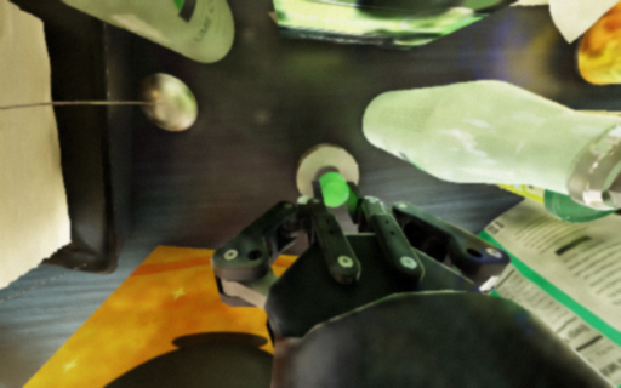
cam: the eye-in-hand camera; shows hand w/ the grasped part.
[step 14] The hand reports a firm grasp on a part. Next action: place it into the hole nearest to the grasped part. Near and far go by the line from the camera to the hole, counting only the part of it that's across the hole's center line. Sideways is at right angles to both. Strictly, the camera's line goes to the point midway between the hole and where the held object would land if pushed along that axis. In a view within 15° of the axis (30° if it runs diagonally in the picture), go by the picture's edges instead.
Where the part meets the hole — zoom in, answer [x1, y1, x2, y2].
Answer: [270, 110, 400, 240]
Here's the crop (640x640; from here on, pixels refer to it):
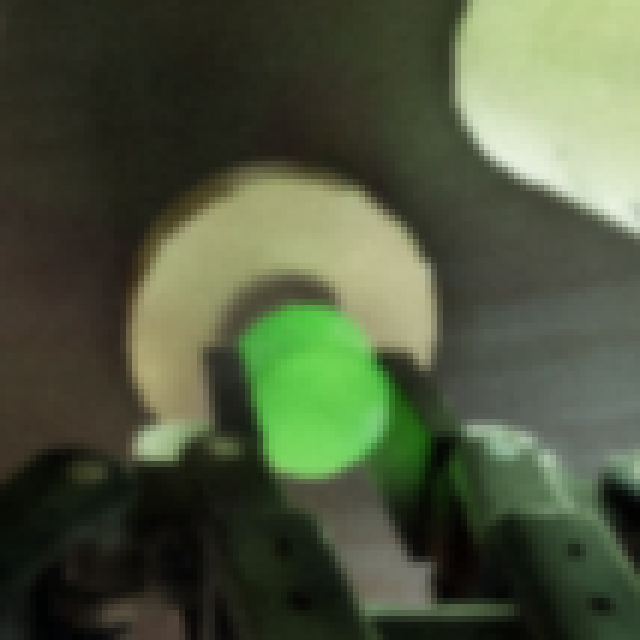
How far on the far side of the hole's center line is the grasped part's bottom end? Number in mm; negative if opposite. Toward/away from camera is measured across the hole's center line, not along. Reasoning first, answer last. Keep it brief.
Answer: Leading end at (298, 367), hole at (283, 338)
Gap along the axis ≈ 11.5 mm
Pushed straight in, it lands at (287, 344)
Its miss has a component of 7.5 px away from the camera
Scale that way ≈ 4.72 px/mm
Offset = 7.5 / 4.72 = 1.6 mm
So: +1.6
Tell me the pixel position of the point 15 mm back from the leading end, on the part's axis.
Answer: (314, 404)
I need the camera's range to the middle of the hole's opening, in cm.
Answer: 18.3 cm
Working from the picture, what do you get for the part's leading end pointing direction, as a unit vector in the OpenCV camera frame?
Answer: [-0.08, -0.47, 0.88]
